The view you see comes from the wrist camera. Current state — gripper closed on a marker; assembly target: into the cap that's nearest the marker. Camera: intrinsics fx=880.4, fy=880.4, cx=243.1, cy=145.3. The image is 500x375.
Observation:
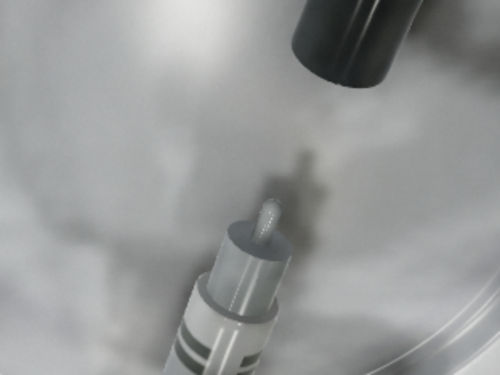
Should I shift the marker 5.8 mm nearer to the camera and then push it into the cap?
No. That move goes the wrong way. Swing the marker's back end 15° further from the camera, pivoting on its leading end. Move the marker 5.8 mm further from the camera. Then push it straight in.
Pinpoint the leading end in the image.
[275, 200]
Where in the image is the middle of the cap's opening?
[339, 56]
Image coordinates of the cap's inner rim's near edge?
[328, 80]
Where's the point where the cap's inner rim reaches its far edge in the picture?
[349, 33]
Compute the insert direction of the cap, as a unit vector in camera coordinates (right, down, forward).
[0.28, -0.73, -0.62]
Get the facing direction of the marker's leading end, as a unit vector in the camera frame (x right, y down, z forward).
[0.31, -0.86, -0.41]
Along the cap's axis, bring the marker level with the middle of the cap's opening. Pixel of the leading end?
[329, 75]
